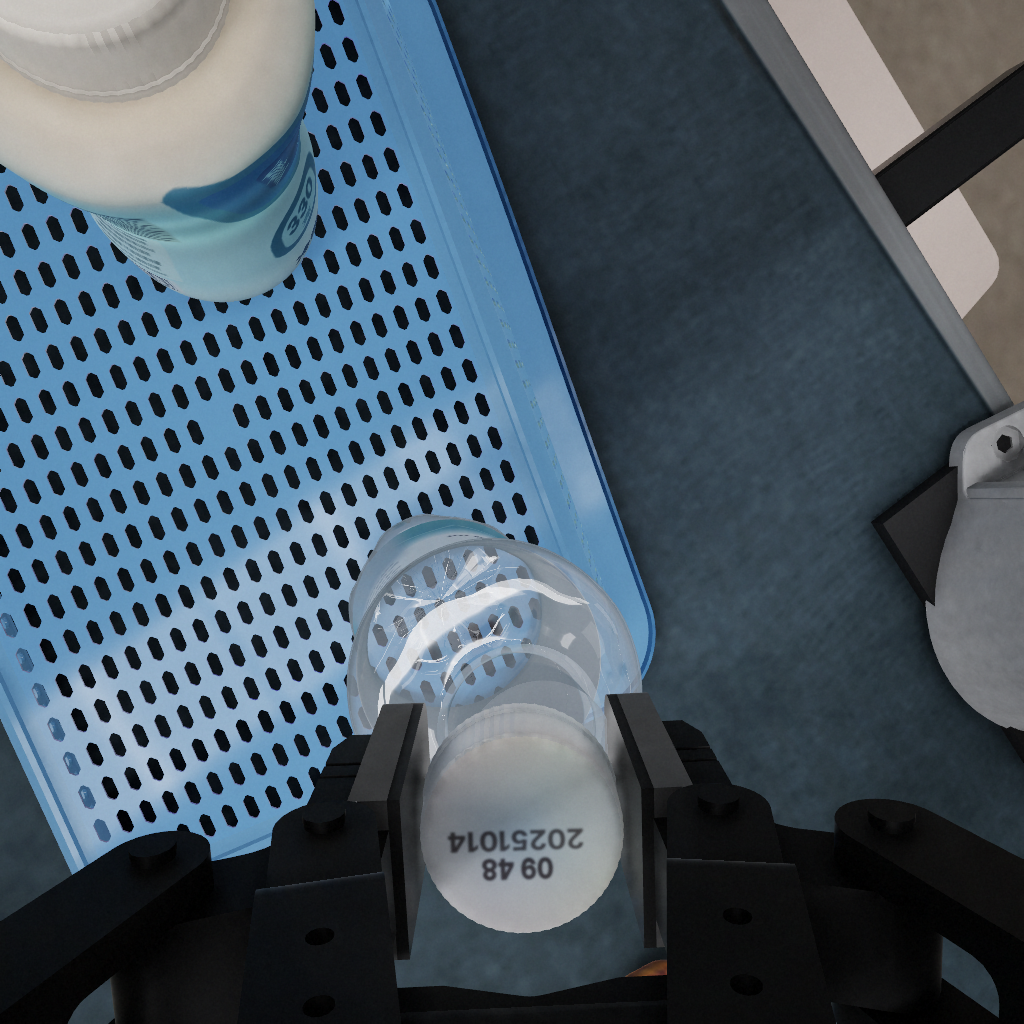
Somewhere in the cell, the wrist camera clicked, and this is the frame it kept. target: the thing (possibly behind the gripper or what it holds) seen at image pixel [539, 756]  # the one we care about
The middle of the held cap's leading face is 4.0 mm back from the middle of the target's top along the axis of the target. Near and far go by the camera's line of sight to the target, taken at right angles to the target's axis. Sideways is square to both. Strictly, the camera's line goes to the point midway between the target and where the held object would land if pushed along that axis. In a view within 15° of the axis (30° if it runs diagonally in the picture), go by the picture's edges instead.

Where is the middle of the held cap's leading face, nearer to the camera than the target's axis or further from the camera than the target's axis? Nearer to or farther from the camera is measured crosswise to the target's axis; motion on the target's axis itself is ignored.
further
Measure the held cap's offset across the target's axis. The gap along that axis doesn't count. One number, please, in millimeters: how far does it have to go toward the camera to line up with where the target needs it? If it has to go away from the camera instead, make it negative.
+2.7 mm
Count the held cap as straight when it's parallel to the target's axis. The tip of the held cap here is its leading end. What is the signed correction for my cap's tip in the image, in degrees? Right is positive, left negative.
-8°
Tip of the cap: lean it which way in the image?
Left
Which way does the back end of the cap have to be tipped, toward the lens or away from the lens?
Away from the lens
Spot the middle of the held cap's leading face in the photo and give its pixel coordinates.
(520, 799)
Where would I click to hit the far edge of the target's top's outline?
(576, 820)
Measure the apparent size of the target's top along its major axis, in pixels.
157 px
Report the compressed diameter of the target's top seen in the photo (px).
146 px
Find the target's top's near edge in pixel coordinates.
(502, 691)
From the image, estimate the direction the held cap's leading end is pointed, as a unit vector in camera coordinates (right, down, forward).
[0.00, -0.04, 1.00]
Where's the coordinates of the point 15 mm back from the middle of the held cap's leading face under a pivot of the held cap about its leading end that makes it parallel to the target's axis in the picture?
(540, 838)
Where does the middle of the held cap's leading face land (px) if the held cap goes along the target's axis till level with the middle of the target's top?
(516, 790)
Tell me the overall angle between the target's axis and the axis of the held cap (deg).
10°
